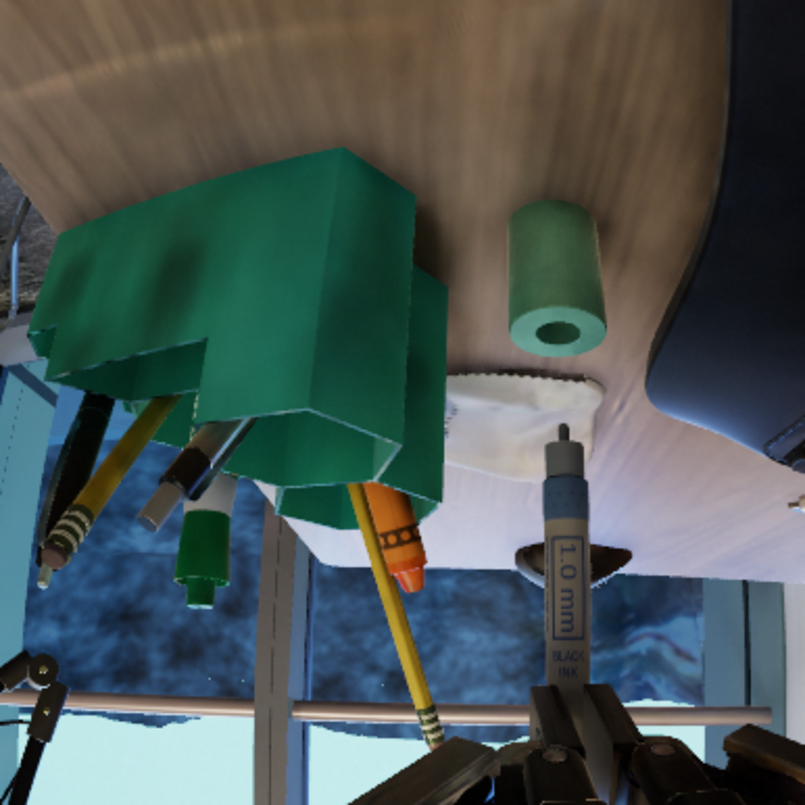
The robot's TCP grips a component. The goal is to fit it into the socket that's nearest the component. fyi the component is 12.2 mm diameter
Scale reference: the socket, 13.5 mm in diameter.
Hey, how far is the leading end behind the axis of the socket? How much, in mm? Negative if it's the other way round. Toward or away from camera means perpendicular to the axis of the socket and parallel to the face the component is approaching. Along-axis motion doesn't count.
-8.9
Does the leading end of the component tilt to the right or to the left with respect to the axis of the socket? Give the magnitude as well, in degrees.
0 degrees
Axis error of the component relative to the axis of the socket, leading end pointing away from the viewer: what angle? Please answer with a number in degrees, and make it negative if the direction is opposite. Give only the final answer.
-6
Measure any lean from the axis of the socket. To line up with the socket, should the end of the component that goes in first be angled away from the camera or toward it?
away
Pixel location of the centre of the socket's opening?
(558, 333)
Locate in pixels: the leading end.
(563, 423)
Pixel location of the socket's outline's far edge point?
(558, 345)
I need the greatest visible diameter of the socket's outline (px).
45 px
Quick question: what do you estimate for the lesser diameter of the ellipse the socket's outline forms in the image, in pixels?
23 px
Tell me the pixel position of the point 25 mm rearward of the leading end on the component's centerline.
(566, 514)
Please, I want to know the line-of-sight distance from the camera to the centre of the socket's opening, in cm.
20.6 cm
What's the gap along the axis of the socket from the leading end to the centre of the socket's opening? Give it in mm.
34.1 mm
